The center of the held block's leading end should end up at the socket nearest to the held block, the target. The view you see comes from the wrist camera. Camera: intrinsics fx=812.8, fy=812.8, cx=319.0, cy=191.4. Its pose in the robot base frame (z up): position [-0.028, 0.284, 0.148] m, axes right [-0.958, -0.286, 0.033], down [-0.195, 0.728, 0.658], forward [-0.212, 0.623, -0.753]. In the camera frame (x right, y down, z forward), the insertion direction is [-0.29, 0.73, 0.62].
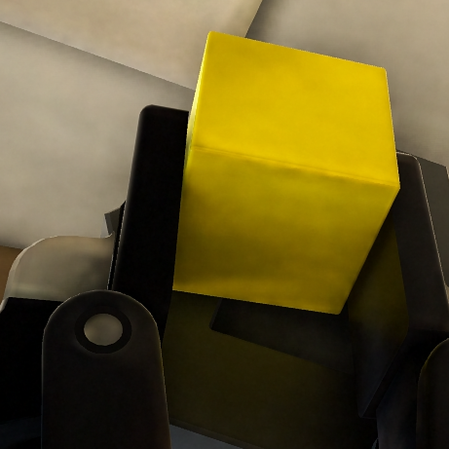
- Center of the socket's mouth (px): (325, 287)
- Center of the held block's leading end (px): (255, 236)
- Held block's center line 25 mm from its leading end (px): (292, 124)
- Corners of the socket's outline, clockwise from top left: (257, 197), (422, 254), (406, 395), (207, 327)
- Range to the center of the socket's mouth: 14.3 cm
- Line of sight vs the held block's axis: 45 deg
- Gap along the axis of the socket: 4.8 mm
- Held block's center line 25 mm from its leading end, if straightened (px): (294, 122)
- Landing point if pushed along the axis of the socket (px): (249, 255)
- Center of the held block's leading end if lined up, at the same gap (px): (334, 269)

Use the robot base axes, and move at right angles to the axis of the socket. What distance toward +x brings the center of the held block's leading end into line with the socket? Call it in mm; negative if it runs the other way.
-13.8

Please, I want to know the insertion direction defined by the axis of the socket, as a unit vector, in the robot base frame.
[0.00, 1.00, 0.00]

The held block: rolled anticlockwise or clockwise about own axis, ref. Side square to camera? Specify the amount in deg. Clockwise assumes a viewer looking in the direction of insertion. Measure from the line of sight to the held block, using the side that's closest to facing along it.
Anticlockwise, 11 deg

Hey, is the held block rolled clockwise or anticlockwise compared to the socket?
Anticlockwise

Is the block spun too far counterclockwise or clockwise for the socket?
Counterclockwise

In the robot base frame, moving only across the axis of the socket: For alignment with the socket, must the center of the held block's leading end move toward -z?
No

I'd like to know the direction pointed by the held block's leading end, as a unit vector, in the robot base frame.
[-0.02, 1.00, -0.02]

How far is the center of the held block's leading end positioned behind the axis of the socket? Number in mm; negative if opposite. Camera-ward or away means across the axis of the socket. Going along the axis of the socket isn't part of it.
0.5

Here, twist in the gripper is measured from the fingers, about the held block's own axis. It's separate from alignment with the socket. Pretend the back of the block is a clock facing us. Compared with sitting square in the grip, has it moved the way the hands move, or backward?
It has moved the way the hands move, 3°.

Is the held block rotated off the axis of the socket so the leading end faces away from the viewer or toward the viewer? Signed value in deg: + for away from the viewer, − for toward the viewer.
2

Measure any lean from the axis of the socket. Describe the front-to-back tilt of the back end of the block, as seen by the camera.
Leaning toward the camera

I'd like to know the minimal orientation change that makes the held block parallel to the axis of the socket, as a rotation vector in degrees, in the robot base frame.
[1, 0, -1]

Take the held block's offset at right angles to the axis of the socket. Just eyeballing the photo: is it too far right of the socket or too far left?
It's too far left.

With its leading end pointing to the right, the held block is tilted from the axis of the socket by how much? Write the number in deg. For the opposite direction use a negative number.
0
